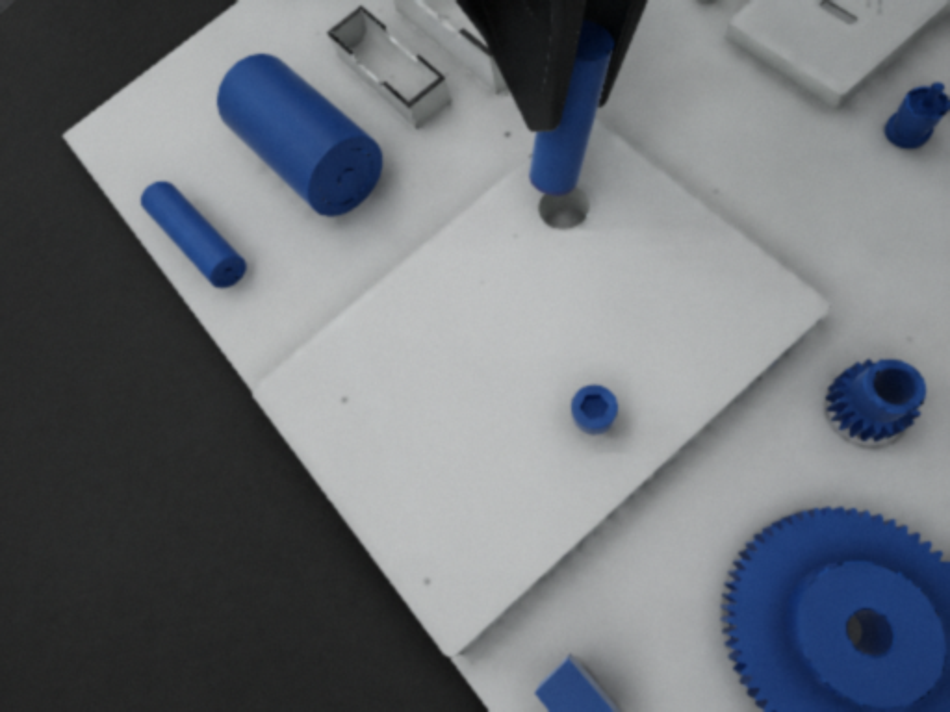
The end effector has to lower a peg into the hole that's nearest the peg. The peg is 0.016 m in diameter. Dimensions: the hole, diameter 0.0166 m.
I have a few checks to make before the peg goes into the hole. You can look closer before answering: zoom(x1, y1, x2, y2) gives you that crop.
zoom(450, 0, 700, 250)
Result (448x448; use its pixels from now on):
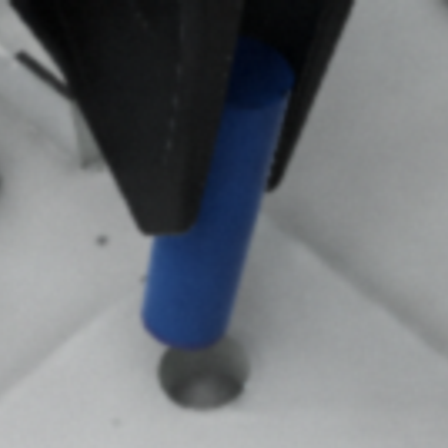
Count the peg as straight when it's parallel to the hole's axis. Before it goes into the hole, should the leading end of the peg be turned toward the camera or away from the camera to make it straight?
away
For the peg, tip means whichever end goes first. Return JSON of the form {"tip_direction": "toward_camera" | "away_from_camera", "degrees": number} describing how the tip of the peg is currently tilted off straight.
{"tip_direction": "toward_camera", "degrees": 8}
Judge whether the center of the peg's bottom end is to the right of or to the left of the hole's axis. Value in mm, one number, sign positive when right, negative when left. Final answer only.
-2.6
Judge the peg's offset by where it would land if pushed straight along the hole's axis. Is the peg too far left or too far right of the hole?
left
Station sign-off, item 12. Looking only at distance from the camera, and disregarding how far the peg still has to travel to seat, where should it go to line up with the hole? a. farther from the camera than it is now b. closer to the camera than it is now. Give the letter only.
b
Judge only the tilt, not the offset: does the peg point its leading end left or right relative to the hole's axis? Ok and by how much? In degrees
12° left
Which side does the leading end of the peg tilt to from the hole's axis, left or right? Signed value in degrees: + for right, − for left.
-12
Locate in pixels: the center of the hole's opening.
[203, 369]
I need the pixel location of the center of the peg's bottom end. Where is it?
[185, 318]
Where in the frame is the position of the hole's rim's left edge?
[158, 374]
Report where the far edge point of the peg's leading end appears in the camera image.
[181, 284]
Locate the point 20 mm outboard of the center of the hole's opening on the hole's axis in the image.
[199, 306]
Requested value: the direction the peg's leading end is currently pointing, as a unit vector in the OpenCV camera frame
[-0.04, 0.47, 0.88]
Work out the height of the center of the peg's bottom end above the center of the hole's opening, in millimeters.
11.9
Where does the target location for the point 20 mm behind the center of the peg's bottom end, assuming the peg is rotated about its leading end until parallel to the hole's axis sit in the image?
[178, 246]
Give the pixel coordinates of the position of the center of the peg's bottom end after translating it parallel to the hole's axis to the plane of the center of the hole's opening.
[188, 354]
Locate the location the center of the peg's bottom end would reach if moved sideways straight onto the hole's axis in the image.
[201, 333]
